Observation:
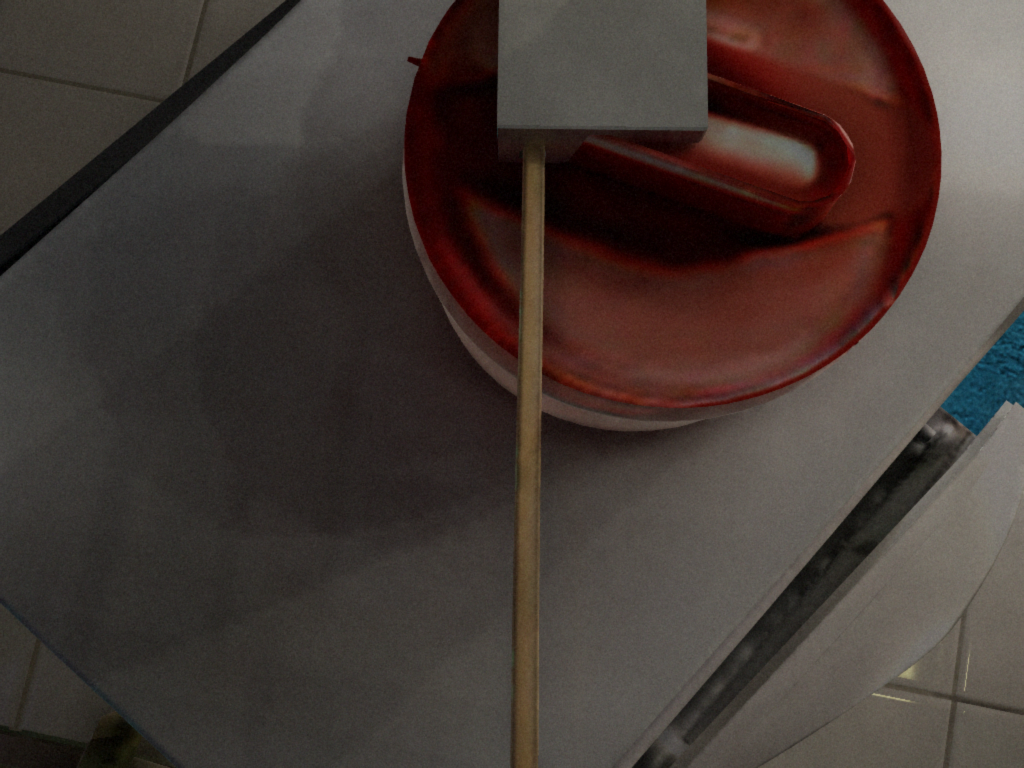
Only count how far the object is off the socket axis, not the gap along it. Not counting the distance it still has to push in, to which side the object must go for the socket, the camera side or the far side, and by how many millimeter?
To the far side, 6.3 mm.

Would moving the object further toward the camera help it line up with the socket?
No

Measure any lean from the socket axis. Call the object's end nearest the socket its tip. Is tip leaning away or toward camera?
away

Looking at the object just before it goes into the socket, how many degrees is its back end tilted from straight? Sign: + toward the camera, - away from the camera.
+8°

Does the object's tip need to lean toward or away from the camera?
It needs to lean toward the camera.
